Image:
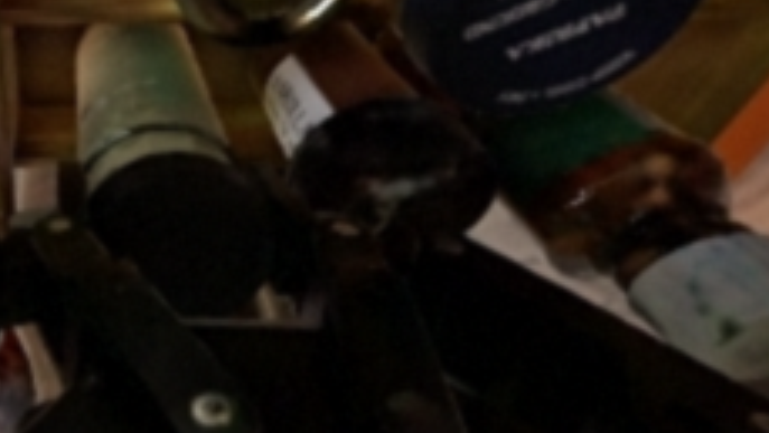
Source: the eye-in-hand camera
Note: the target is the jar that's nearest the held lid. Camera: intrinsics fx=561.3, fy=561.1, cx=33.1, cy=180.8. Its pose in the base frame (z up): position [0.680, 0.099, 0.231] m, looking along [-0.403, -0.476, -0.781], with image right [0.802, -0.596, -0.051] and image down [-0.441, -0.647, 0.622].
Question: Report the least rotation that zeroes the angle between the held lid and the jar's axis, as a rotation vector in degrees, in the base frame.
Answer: [8, -8, 0]
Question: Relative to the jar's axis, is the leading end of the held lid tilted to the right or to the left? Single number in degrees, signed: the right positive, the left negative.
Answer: -5
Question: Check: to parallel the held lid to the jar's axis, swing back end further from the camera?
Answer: yes
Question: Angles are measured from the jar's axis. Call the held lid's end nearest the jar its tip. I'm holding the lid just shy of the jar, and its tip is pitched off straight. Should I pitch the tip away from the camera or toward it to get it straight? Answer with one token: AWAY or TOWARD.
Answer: TOWARD
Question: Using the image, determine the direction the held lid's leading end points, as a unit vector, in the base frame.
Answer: [-0.14, -0.13, -0.98]
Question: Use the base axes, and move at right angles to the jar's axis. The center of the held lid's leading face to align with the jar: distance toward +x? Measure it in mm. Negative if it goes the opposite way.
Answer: 0
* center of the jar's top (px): (162, 213)
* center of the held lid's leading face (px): (168, 234)
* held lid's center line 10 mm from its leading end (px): (175, 255)
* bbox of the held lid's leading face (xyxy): [77, 151, 261, 305]
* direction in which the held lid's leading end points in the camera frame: [0.01, -0.46, 0.89]
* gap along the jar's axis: 8 mm
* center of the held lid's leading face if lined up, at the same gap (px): (165, 233)
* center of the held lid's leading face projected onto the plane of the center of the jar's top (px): (164, 214)
